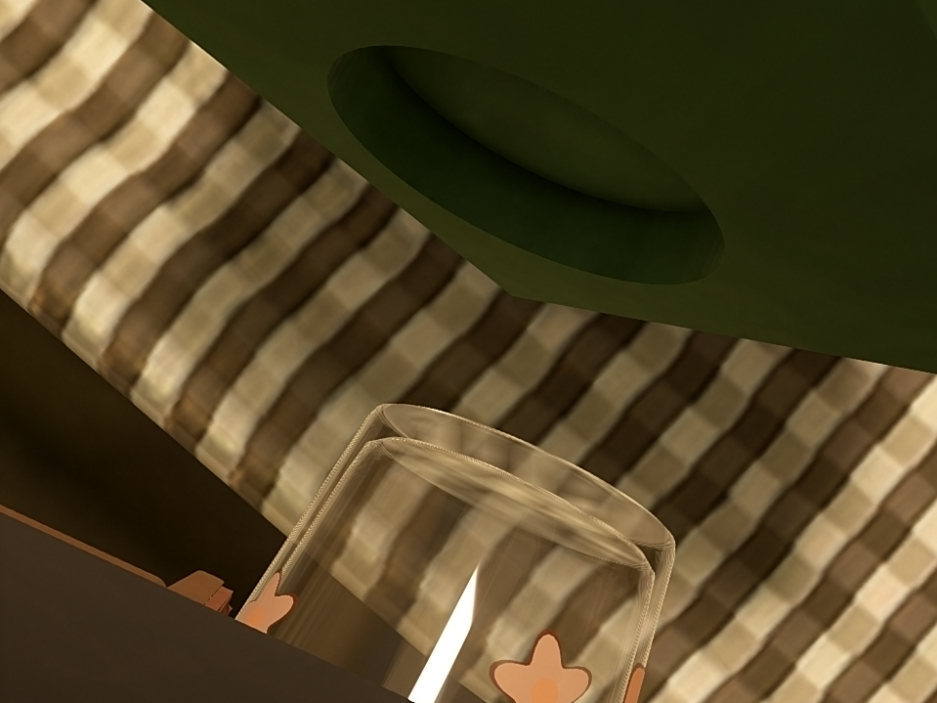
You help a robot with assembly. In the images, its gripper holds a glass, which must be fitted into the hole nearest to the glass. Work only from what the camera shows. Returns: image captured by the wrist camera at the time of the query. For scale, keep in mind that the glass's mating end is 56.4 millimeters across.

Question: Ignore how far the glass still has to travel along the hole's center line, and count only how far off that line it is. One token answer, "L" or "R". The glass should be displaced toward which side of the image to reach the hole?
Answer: L
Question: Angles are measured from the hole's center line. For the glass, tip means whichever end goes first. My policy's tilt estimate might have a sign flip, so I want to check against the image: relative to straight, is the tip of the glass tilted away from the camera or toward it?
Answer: The tip is tilted away from the camera.
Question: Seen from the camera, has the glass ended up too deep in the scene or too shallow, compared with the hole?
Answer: Too deep
